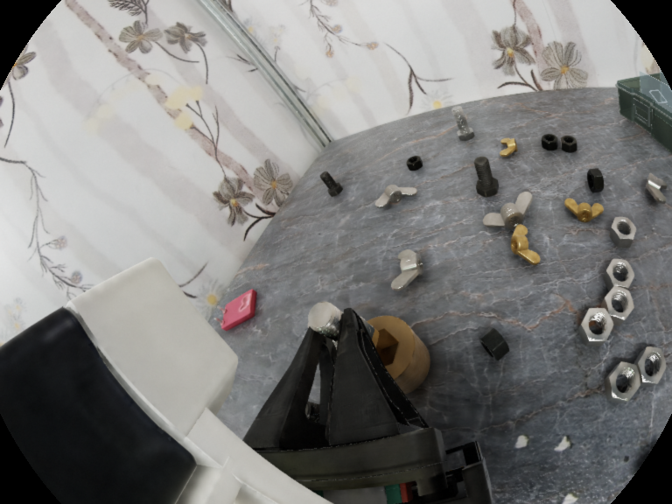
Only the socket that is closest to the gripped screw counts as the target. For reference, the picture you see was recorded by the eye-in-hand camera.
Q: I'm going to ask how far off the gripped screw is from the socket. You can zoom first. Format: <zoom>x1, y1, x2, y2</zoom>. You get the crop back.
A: <zoom>270, 240, 430, 400</zoom>
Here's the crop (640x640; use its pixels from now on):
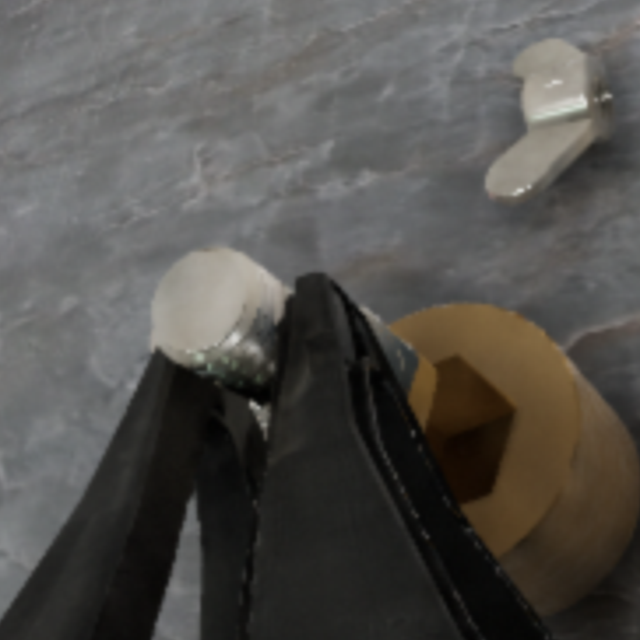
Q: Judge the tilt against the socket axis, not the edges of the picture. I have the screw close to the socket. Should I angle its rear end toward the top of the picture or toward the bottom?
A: Top
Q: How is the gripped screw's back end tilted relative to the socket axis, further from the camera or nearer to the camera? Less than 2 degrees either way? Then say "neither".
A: nearer
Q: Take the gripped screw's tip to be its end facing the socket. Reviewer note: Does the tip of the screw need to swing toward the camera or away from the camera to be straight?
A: The tip needs to swing 7.9° toward the camera.
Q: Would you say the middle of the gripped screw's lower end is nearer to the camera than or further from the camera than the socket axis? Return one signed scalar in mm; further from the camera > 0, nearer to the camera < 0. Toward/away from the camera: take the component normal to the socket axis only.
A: 4
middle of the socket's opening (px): (433, 437)
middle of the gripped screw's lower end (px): (361, 403)
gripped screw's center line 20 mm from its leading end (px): (305, 368)
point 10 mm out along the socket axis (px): (407, 418)
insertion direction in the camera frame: [0.54, 0.60, 0.59]
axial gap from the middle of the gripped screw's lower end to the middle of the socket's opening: 17 mm
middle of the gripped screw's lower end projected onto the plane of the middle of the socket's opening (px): (407, 436)
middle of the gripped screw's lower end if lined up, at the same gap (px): (388, 404)
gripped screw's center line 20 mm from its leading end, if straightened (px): (296, 355)
